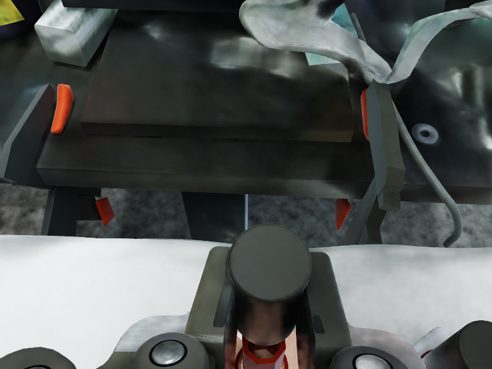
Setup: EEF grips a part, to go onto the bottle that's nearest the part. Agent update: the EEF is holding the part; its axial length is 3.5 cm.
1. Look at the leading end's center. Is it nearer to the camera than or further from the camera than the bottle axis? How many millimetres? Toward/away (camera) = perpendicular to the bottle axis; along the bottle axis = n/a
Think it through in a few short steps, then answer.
Leading end at (265, 312), bottle at (263, 341)
Gap along the axis ≈ 11.8 mm
Pushed straight on, it lands at (264, 325)
Its miss has a component of 15.1 px further from the camera
Scale that way ≈ 3.58 px/mm
Offset = 15.1 / 3.58 = 4.2 mm
Answer: further, 4.2 mm
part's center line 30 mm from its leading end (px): (269, 269)
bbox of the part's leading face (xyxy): [233, 282, 297, 345]
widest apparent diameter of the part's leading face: 64 px
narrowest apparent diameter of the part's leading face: 63 px
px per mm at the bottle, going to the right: 3.6
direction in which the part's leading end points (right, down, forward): [0.01, 0.54, 0.84]
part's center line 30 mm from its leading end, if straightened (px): (269, 266)
